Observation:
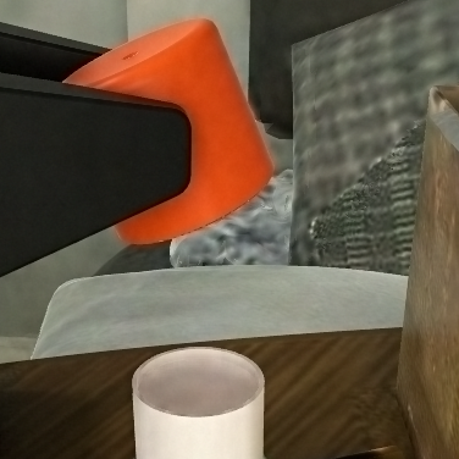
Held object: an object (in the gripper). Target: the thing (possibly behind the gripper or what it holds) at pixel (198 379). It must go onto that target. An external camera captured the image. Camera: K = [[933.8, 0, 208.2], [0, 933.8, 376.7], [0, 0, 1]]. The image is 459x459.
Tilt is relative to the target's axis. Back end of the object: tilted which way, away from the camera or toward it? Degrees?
Away from the camera, 2°
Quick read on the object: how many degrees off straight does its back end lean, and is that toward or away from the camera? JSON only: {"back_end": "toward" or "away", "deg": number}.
{"back_end": "away", "deg": 2}
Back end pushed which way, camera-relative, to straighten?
Toward the camera.
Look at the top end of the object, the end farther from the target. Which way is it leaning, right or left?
Left
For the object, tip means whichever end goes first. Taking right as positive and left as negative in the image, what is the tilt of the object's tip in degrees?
22°
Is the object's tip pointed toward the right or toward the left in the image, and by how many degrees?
Toward the right, 22°
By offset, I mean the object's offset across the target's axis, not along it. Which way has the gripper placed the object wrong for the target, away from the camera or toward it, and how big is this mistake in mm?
Toward the camera, 2 mm.
